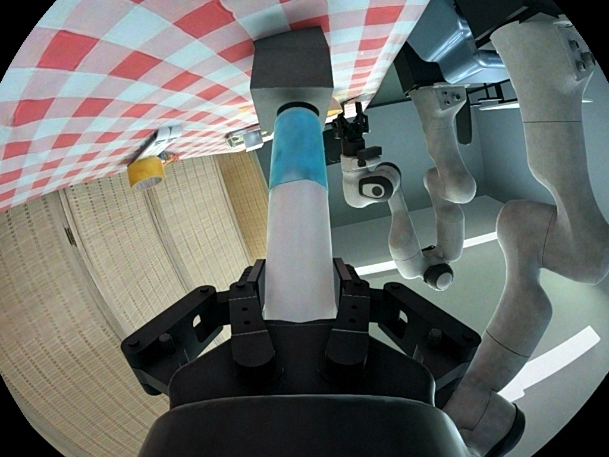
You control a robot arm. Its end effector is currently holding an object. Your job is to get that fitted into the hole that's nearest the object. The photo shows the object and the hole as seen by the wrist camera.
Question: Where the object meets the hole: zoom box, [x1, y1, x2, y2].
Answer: [170, 60, 410, 300]
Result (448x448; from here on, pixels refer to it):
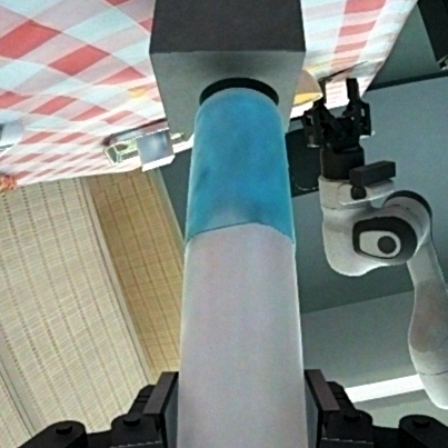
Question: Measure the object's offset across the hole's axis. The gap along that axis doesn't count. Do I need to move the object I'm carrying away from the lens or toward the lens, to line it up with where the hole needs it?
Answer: I need to move it away from the lens.
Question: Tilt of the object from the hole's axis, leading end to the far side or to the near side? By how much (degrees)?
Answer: Far side, 20°
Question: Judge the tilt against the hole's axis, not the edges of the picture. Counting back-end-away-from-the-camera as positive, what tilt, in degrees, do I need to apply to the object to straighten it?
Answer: 20 degrees
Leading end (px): (238, 119)
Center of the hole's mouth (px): (238, 100)
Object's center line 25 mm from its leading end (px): (238, 151)
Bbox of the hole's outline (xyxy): [199, 77, 279, 120]
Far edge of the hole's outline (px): (239, 120)
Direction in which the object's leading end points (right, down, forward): [-0.02, -0.91, 0.42]
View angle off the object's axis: 39°
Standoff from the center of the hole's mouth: 22.3 mm
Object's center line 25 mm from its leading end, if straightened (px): (239, 161)
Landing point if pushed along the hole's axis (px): (238, 85)
